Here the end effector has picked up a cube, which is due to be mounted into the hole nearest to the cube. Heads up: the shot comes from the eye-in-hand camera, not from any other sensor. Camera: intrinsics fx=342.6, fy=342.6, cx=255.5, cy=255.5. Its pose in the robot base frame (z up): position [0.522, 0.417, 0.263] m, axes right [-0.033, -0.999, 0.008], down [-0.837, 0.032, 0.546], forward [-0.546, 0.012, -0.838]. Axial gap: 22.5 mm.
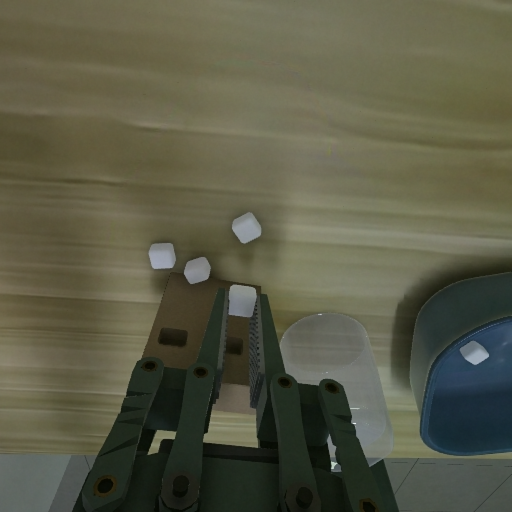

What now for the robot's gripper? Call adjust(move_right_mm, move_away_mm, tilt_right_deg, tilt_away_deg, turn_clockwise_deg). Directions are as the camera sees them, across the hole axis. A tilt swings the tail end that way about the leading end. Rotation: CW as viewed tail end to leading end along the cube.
adjust(-1.0, -7.0, 3, -9, -1)
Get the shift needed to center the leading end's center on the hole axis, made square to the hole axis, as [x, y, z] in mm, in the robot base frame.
[0.4, 1.8, 6.9]
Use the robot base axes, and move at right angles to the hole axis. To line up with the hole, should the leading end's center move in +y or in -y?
+y
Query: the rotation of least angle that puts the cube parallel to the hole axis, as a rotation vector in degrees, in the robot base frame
[-2, -9, -1]
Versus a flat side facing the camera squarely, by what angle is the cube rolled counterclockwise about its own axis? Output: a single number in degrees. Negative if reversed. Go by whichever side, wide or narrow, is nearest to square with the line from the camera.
+5
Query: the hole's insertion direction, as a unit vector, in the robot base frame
[-0.97, 0.24, 0.00]
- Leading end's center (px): (239, 312)
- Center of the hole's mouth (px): (229, 344)
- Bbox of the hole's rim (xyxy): [215, 334, 243, 355]
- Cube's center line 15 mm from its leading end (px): (243, 291)
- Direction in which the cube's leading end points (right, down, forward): [-0.18, 0.90, 0.39]
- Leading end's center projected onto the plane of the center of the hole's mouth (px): (233, 337)
